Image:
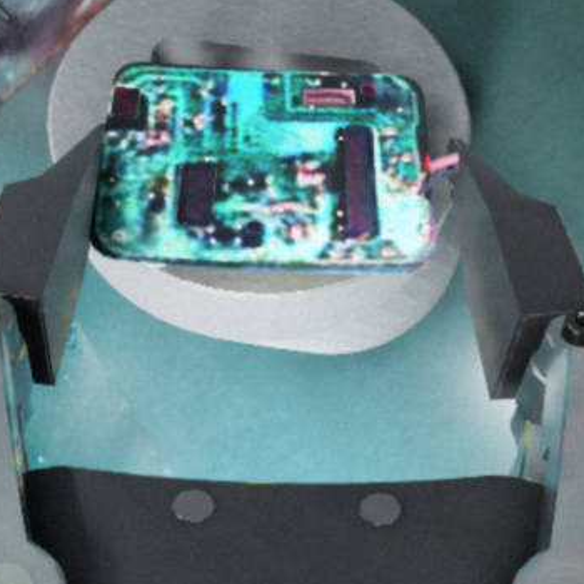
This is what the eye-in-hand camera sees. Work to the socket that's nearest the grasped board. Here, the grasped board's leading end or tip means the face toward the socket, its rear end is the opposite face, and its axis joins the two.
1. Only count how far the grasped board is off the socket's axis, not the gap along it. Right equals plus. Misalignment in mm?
3.6 mm
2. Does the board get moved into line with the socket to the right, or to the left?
left
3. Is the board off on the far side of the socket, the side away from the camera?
No
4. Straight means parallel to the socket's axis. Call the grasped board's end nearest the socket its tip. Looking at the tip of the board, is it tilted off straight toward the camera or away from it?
Away
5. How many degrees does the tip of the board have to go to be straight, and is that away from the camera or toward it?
6.9°, toward the camera
